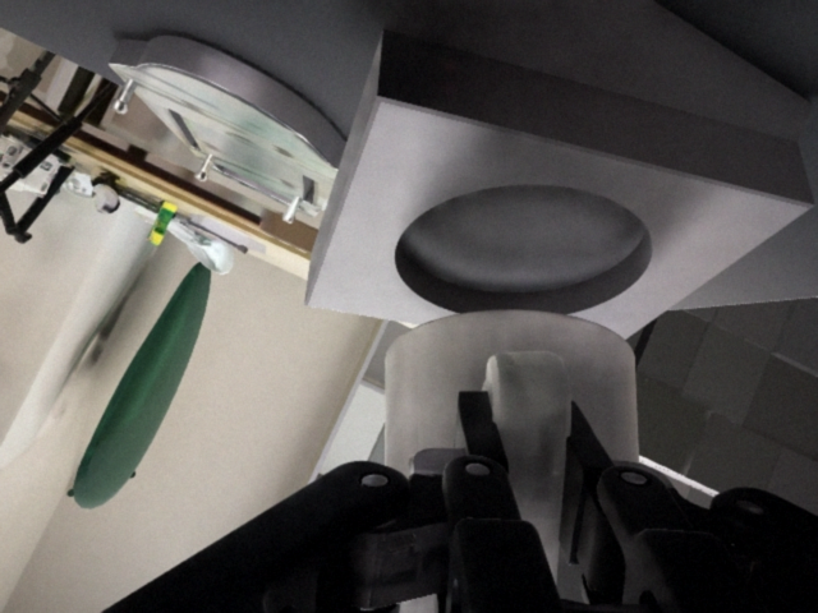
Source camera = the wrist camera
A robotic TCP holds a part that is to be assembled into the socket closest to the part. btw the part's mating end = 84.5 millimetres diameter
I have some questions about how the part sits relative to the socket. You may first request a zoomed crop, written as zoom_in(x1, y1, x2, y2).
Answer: zoom_in(330, 100, 810, 580)
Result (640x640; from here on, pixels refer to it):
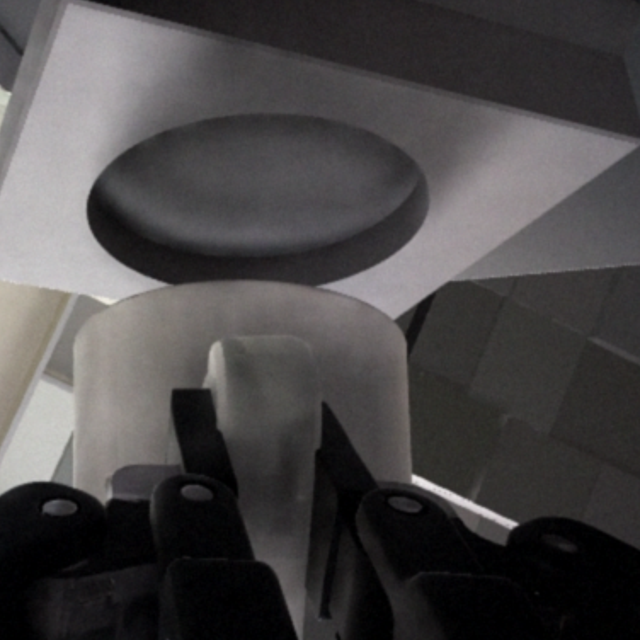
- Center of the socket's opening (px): (253, 218)
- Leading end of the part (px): (235, 351)
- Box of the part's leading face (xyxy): [75, 276, 405, 405]
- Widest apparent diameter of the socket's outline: 343 px
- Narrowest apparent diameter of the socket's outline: 179 px
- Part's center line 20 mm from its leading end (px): (236, 425)
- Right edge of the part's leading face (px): (404, 349)
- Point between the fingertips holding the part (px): (242, 444)
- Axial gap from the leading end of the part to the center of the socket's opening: 32.1 mm
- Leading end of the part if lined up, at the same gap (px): (256, 329)
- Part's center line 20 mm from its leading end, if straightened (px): (237, 425)
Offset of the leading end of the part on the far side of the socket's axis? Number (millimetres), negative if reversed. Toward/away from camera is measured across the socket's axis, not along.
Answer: 13.1
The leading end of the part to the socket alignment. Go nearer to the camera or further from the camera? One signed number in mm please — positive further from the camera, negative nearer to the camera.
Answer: -13.1
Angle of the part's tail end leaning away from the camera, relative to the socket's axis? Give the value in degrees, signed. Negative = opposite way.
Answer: 0.7
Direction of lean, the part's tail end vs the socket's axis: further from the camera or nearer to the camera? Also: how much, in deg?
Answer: 0.7° further
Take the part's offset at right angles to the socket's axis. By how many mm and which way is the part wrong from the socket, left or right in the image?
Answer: 5.4 mm left
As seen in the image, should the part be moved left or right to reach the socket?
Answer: Right
